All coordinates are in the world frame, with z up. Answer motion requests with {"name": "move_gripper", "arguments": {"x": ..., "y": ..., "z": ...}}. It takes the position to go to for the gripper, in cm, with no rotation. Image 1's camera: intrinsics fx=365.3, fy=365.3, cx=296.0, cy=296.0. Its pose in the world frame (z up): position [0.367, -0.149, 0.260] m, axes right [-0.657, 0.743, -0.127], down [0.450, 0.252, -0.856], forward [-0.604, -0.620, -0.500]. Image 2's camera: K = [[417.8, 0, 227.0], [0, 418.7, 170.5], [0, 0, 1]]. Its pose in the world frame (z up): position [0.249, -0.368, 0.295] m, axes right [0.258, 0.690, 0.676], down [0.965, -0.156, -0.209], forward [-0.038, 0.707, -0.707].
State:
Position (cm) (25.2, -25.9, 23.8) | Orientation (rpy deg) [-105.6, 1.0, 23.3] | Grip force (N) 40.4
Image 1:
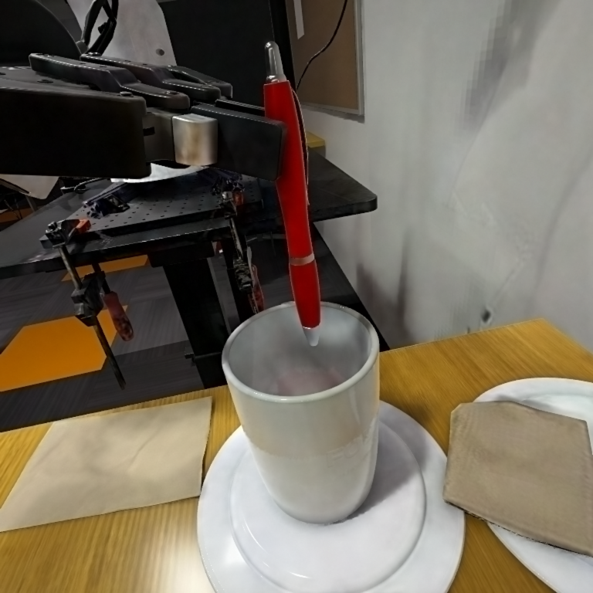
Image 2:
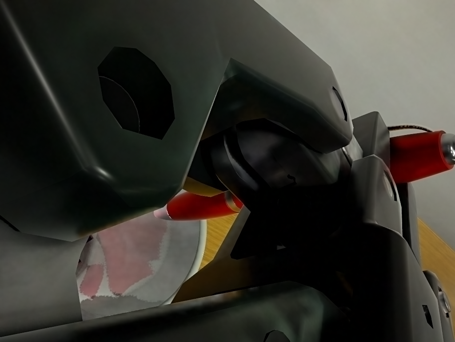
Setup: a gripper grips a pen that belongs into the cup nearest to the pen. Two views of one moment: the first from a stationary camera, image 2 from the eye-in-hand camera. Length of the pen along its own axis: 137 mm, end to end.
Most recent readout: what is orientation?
[-105.6, 1.0, 23.3]
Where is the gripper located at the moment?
(25.2, -25.9, 23.8)
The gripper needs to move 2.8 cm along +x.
{"name": "move_gripper", "arguments": {"x": 28.0, "y": -25.9, "z": 23.8}}
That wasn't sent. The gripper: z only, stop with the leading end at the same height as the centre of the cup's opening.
{"name": "move_gripper", "arguments": {"x": 25.2, "y": -25.9, "z": 23.4}}
